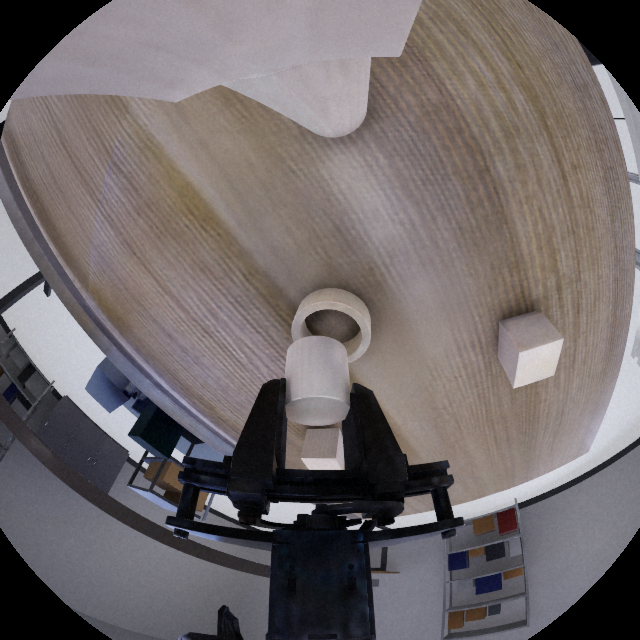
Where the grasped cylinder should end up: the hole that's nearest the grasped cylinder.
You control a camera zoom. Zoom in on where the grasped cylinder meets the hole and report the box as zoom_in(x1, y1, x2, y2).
zoom_in(240, 270, 410, 440)
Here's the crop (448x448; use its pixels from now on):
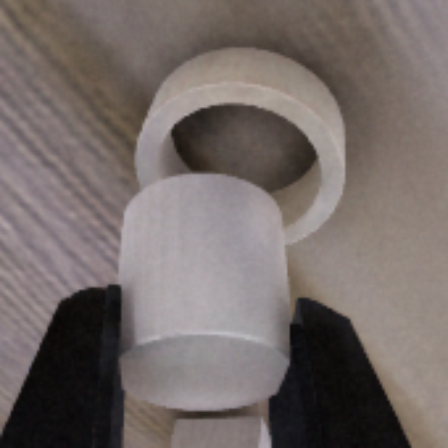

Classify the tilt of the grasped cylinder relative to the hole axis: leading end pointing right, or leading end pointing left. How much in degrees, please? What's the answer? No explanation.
10° left

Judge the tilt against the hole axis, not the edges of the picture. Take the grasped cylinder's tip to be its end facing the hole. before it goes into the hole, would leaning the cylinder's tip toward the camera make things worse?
yes

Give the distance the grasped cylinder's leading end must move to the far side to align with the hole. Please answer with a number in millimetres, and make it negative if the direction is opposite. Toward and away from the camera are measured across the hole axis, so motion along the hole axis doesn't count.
-2.7

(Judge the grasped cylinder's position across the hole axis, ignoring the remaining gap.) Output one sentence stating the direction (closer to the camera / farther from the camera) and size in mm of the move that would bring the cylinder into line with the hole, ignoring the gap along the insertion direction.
Move it 2.7 mm closer to the camera.
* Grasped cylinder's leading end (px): (202,225)
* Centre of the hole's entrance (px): (238,175)
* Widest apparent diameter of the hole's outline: 166 px
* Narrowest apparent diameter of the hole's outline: 131 px
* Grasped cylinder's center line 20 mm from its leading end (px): (202,319)
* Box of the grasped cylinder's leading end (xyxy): [124, 172, 282, 270]
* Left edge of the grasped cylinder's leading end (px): (123,219)
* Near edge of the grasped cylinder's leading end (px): (215,172)
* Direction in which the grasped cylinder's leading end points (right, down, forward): [-0.01, -0.70, 0.72]
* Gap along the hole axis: 13.2 mm
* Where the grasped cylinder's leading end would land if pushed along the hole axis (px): (212,181)
